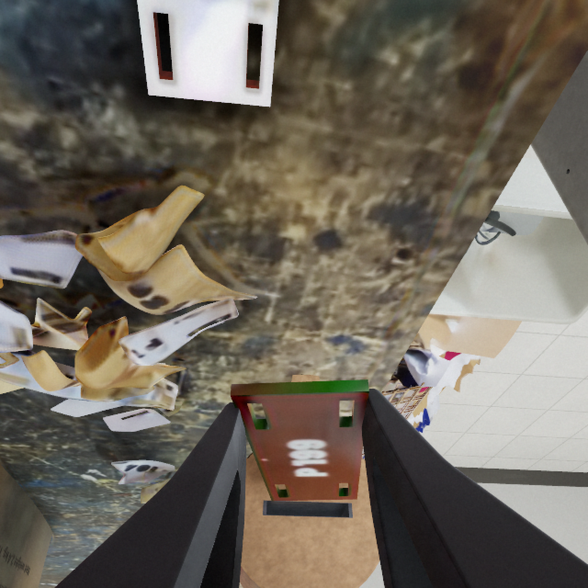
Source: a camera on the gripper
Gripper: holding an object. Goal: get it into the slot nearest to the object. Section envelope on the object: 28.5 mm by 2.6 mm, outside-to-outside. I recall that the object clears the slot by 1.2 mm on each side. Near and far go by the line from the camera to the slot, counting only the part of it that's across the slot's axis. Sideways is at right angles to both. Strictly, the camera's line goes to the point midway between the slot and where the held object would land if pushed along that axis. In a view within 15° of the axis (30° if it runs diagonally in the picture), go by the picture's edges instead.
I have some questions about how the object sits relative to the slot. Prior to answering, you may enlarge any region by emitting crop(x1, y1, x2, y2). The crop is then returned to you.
crop(240, 270, 510, 540)
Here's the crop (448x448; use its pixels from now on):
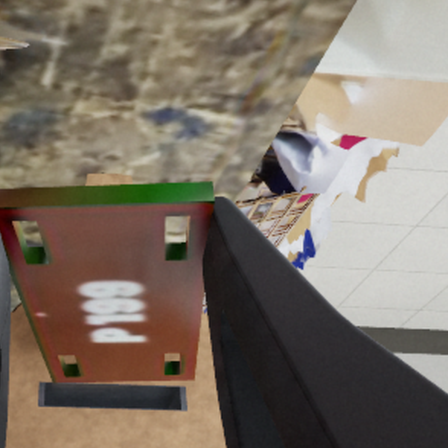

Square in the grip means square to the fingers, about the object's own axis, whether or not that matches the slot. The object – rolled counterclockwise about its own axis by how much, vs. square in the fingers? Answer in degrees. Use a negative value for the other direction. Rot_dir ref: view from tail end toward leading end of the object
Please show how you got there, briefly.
Across its leading end, its midline runs from (53,376) to (194,373)
Square in the fingers, that would run from (53,378) to (193,371)
So it's rolled about 2° clockwise
So: -2

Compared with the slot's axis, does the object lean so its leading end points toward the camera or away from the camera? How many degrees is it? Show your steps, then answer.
Leading end at (123,374)
50 mm back along its center line: (110,283)
If it were straight, that would be at (161,269)
The difference has a component of 30.6 px toward the camera
At about 6.04 px/mm, that's 30.6 / 6.04 = 5.1 mm
Its tail end leans asin(5.1 / 50) = 6° that way, so its leading end points away from the camera
So: Away, 6 degrees

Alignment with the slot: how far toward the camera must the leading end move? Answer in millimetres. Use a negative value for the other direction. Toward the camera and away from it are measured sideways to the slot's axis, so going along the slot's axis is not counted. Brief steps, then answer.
Leading end at (123,374), slot at (113,396)
Gap along the axis ≈ 22.4 mm
Pushed straight in, it lands at (111,407)
Its miss has a component of 11.4 px toward the camera
Scale that way ≈ 4.59 px/mm
Offset = 11.4 / 4.59 = 2.5 mm
So: -2.5

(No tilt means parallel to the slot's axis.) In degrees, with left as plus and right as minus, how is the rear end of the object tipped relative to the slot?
+7°

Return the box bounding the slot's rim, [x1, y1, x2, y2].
[44, 382, 181, 409]

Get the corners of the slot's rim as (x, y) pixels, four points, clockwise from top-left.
(45,382), (180,387), (181,409), (44,405)

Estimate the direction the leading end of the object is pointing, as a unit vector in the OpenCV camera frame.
[0.07, 0.61, 0.79]

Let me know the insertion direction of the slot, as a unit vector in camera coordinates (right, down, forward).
[-0.09, 0.64, 0.76]

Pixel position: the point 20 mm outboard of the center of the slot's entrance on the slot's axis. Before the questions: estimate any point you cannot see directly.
(123,366)
